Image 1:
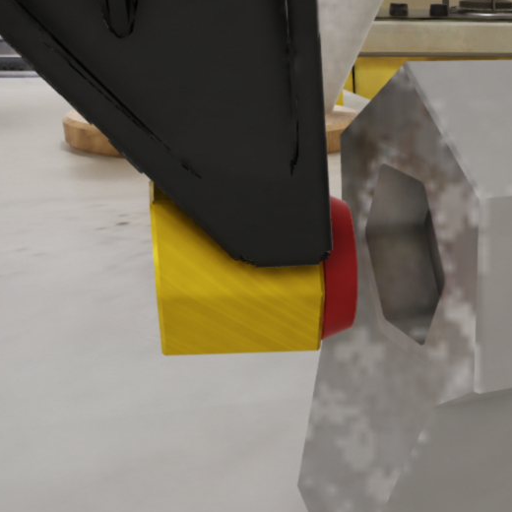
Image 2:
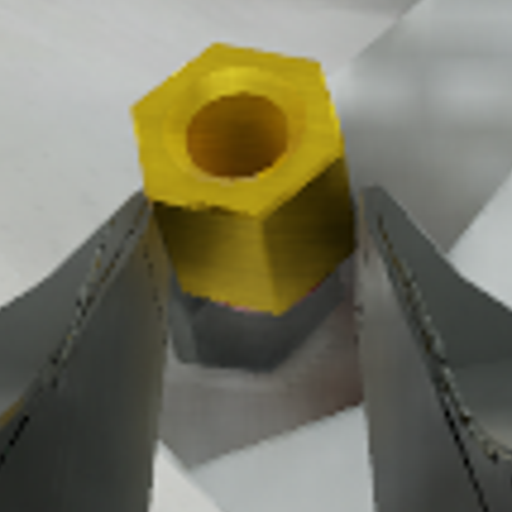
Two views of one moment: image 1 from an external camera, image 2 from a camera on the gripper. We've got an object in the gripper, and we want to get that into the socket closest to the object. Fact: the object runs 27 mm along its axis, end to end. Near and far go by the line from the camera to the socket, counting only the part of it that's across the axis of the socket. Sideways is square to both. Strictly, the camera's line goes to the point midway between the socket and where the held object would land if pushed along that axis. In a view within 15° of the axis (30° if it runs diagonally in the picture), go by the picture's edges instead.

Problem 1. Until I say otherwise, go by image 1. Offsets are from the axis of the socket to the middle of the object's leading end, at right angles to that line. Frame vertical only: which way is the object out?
Toward the bottom
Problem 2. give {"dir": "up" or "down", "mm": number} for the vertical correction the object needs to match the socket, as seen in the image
{"dir": "up", "mm": 0.6}
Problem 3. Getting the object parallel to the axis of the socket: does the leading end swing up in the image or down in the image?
up
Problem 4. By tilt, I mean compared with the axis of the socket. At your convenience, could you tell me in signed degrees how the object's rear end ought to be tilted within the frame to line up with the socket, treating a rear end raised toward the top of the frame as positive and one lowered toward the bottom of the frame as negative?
-5°
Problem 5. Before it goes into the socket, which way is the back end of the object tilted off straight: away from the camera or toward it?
The back end is tilted 13° away from the camera.
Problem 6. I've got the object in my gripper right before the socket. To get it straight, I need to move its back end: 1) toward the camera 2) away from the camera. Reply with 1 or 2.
1
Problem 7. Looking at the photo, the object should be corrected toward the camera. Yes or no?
Yes
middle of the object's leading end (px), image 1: [348, 265]
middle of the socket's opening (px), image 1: [402, 254]
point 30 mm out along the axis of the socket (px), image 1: [198, 276]
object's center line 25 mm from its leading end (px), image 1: [170, 267]
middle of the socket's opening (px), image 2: [250, 289]
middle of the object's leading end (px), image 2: [263, 249]
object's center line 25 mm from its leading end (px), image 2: [237, 134]
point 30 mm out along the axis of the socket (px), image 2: [157, 149]
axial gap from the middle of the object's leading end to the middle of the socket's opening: 6.8 mm
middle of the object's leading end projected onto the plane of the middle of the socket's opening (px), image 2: [282, 278]
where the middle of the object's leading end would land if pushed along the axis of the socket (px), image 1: [391, 260]
